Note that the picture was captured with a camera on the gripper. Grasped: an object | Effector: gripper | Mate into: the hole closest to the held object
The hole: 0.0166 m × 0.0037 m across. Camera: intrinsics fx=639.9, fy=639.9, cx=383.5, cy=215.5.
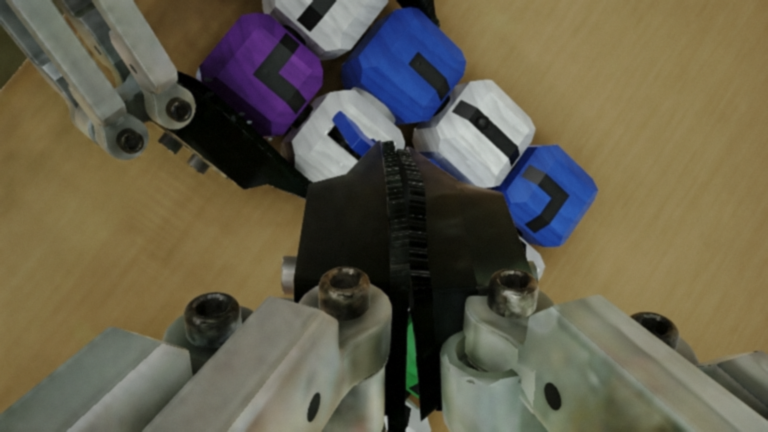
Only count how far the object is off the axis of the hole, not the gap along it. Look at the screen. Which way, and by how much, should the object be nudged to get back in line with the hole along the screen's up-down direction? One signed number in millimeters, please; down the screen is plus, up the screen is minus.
+4.1 mm
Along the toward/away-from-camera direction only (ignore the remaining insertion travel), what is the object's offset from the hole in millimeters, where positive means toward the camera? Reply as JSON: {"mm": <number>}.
{"mm": 7.8}
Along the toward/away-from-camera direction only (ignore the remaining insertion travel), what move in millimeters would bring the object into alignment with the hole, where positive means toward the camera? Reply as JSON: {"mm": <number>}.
{"mm": -7.8}
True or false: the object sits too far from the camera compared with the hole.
False
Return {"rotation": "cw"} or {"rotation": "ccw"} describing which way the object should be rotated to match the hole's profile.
{"rotation": "cw"}
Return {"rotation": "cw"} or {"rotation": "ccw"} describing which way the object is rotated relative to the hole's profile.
{"rotation": "ccw"}
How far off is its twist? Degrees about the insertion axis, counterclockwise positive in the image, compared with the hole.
+2
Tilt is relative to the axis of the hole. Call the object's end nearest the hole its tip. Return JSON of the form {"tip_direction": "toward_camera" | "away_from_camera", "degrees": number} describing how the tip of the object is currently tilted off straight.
{"tip_direction": "away_from_camera", "degrees": 4}
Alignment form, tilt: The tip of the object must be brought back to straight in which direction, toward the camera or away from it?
The tip must be brought back 4° toward the camera.
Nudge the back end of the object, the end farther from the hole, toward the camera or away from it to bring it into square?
Away from it
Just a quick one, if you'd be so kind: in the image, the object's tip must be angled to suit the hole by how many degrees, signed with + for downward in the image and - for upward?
+20°
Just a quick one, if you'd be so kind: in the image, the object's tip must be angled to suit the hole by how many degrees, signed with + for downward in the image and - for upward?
+20°
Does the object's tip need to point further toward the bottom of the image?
Yes
